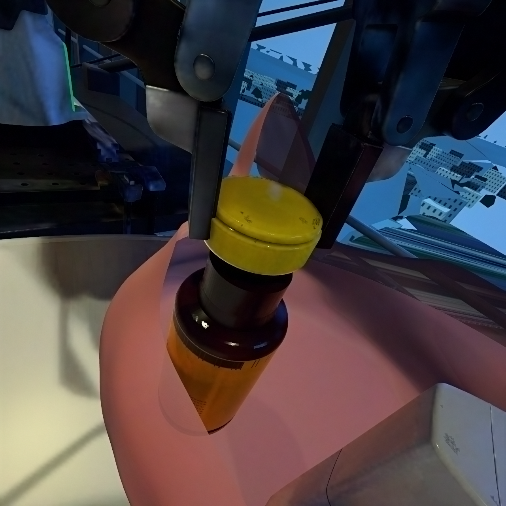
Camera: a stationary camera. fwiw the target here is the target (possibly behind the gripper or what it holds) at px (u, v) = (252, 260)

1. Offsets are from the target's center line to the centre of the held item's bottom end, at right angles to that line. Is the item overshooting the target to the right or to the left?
left

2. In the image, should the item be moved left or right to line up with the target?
Right

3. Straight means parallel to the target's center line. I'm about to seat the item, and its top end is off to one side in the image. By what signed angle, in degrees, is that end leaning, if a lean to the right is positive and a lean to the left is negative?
-3°

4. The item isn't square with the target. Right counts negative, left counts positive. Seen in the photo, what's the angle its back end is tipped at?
3°

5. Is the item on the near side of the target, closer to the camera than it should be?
No

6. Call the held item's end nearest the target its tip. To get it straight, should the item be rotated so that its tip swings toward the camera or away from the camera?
Toward the camera

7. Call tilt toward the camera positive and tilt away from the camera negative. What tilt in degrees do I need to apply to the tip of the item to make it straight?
+2°
